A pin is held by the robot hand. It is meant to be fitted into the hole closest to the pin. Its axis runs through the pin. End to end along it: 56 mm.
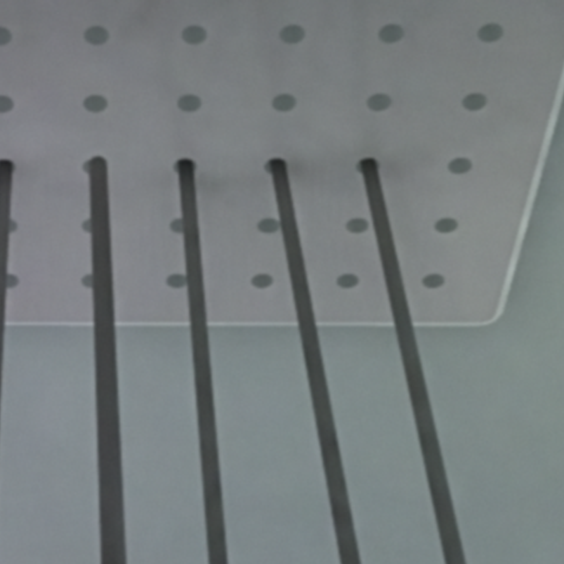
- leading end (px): [97, 159]
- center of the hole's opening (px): [96, 35]
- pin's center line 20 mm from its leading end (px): [103, 315]
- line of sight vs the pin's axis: 37°
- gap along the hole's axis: 16.2 mm
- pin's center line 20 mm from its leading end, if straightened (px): [100, 348]
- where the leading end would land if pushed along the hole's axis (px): [95, 38]

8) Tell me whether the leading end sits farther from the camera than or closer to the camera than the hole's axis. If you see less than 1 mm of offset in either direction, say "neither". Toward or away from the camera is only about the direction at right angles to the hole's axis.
neither

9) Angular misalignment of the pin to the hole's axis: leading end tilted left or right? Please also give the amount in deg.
1° left

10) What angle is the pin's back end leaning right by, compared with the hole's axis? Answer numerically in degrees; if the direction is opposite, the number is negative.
1

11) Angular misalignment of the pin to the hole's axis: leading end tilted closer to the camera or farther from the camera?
farther

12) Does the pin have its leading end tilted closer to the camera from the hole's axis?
no
